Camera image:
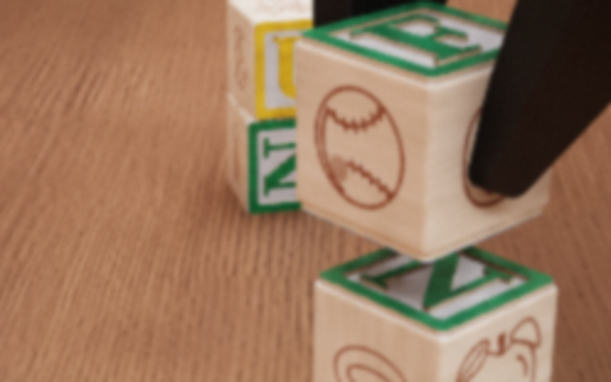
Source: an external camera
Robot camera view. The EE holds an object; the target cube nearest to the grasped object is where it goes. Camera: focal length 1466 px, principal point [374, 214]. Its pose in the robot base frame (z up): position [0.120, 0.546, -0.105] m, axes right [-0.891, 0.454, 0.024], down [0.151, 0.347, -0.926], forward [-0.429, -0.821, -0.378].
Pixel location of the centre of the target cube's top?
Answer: [436, 276]
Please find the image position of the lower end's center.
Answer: [422, 210]
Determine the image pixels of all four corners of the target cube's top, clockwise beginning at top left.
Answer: [314, 274], [431, 229], [558, 278], [442, 331]
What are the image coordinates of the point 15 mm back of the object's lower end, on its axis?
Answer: [424, 124]
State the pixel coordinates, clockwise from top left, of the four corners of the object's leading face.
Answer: [295, 208], [418, 163], [548, 212], [425, 265]
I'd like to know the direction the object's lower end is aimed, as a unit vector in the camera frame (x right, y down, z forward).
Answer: [-0.02, 0.91, 0.40]
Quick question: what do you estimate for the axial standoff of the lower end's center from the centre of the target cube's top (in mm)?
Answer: 12.7 mm
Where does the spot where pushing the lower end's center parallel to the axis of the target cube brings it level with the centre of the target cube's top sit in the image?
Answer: [419, 281]
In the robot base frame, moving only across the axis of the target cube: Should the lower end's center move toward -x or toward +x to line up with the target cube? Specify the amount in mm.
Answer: -x, 3.6 mm
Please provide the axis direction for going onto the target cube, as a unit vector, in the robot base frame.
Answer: [0.00, 0.00, -1.00]
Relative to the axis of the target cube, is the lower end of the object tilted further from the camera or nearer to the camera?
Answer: further
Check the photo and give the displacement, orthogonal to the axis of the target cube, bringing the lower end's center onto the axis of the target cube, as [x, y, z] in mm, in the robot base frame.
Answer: [-3.6, -0.6, 0.0]
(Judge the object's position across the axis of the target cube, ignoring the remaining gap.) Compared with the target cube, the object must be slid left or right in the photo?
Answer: Right
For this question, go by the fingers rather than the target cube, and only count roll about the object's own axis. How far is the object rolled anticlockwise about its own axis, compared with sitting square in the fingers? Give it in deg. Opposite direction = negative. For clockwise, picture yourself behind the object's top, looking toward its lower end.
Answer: -1
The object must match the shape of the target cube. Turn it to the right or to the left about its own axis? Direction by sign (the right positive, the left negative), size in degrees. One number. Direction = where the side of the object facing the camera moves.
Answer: +1
